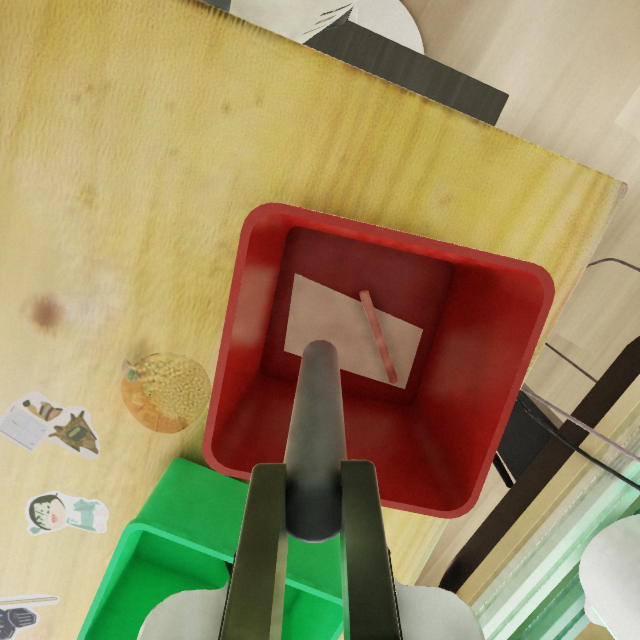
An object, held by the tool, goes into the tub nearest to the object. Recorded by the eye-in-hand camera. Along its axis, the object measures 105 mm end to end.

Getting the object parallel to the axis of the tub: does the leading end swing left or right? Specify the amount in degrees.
0 degrees
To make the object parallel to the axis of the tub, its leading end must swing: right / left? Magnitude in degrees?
0 degrees
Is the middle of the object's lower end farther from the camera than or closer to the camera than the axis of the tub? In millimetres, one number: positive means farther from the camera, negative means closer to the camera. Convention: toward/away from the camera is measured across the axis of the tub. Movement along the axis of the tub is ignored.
-13
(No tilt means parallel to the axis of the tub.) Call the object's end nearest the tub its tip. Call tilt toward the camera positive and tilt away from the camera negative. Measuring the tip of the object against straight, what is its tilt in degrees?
-2°
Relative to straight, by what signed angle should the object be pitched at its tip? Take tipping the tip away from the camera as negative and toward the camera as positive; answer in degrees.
+2°
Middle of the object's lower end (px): (320, 356)
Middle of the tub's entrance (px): (369, 375)
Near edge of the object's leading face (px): (318, 338)
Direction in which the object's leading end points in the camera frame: [0.02, -0.23, 0.97]
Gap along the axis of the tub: 5 mm
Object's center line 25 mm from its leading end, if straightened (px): (319, 378)
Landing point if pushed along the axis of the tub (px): (320, 352)
